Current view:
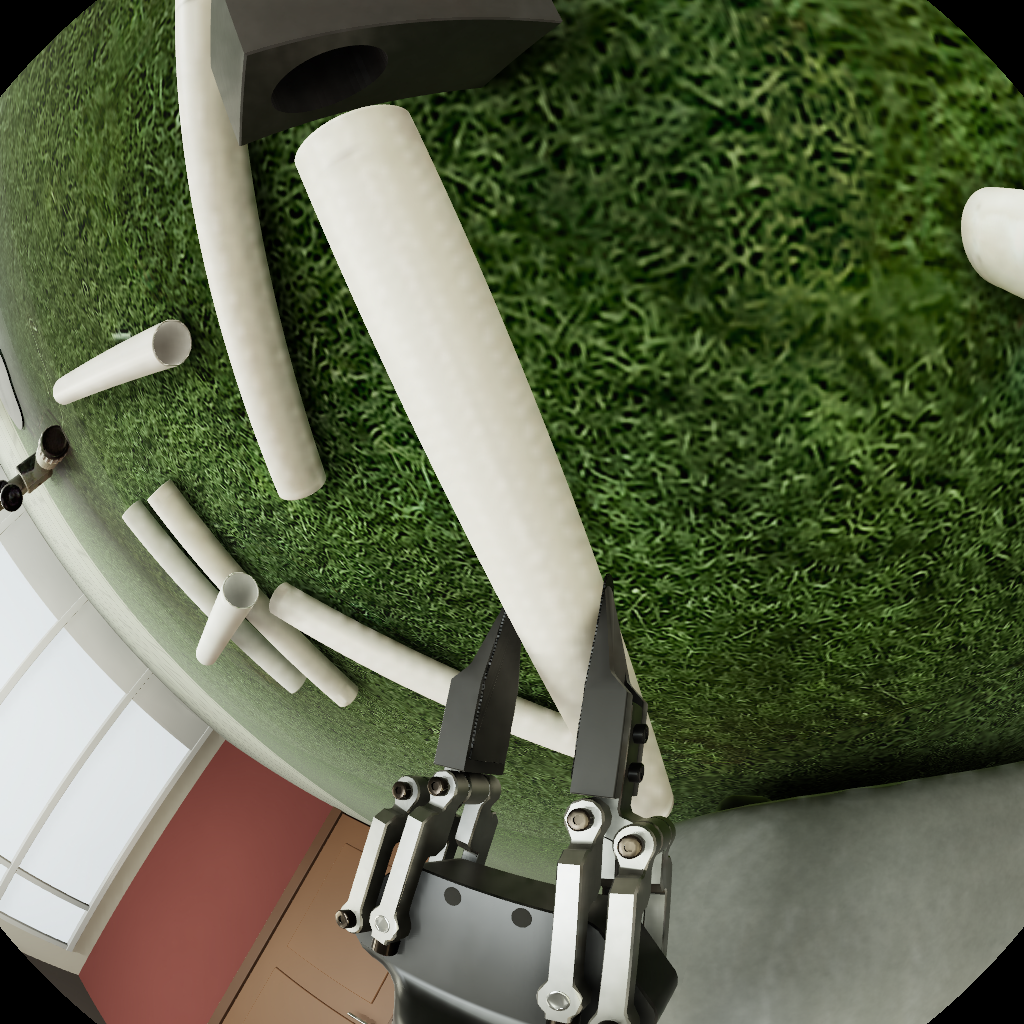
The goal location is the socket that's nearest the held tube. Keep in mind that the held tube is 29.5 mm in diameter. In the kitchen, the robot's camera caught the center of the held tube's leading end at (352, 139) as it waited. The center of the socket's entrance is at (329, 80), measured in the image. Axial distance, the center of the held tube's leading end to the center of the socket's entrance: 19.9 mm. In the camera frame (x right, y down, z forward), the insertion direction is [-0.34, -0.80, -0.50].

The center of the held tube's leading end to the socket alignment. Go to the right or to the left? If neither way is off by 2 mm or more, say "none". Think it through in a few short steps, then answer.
Leading end at (352, 139), socket at (329, 80)
Gap along the axis ≈ 19.9 mm
Pushed straight in, it lands at (327, 80)
Its miss has a component of 1.8 px to the left
Scale that way ≈ 4.15 px/mm
Offset = 1.8 / 4.15 = 0.4 mm
Answer: none

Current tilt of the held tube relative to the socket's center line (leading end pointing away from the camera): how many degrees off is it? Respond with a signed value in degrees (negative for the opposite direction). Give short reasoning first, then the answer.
If it were straight, the held tube would be seen about 69° from end-on
It's seen about 62° from end-on
Its back end leans 69 - 62 = 7° nearer to the camera, so its leading end points further from the camera
Answer: 7

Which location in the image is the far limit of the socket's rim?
(338, 101)

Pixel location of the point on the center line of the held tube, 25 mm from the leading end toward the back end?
(389, 221)

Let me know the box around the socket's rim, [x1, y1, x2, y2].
[270, 45, 388, 112]

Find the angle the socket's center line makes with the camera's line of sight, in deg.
61

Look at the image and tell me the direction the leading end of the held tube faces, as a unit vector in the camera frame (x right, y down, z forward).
[-0.37, -0.84, -0.40]
